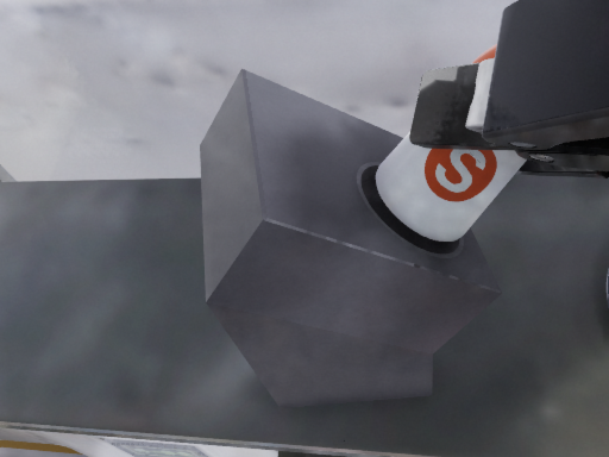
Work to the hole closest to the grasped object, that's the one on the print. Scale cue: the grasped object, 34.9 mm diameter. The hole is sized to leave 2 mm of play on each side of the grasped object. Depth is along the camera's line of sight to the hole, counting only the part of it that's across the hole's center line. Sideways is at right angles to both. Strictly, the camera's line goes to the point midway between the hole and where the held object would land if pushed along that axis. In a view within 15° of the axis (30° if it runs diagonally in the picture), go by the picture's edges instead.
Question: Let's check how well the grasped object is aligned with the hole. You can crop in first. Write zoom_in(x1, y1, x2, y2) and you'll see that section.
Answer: zoom_in(310, 120, 520, 330)
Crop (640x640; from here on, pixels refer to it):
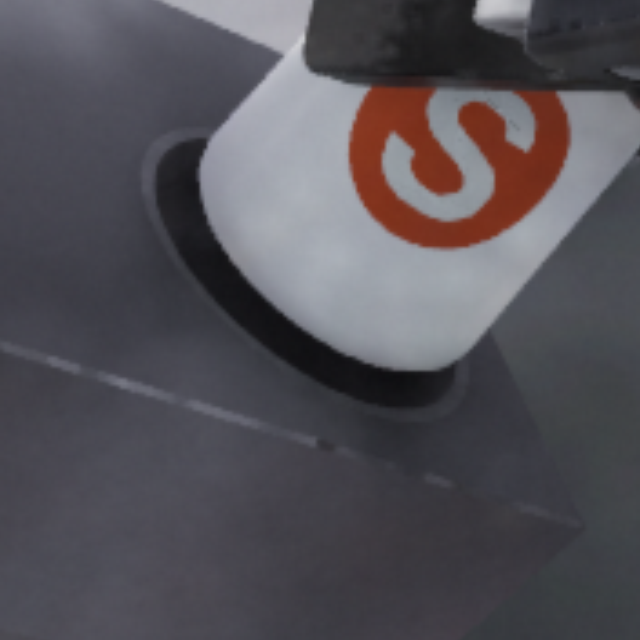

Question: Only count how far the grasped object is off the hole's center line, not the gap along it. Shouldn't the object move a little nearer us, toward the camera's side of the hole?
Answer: Yes

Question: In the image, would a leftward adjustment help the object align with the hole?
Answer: Yes

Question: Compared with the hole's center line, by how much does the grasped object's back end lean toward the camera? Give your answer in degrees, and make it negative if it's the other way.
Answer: 0

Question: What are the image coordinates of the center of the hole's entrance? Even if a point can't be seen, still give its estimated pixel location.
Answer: (308, 267)

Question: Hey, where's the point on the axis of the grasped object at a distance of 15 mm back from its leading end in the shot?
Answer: (409, 161)

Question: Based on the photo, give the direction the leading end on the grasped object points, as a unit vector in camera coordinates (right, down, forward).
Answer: [-0.50, 0.67, 0.55]

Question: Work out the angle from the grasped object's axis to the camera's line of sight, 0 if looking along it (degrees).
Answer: 65

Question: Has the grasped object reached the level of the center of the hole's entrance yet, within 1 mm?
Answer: yes

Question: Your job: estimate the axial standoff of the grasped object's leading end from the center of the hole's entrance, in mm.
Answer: 1

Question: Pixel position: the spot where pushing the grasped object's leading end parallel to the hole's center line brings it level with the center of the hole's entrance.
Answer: (318, 266)
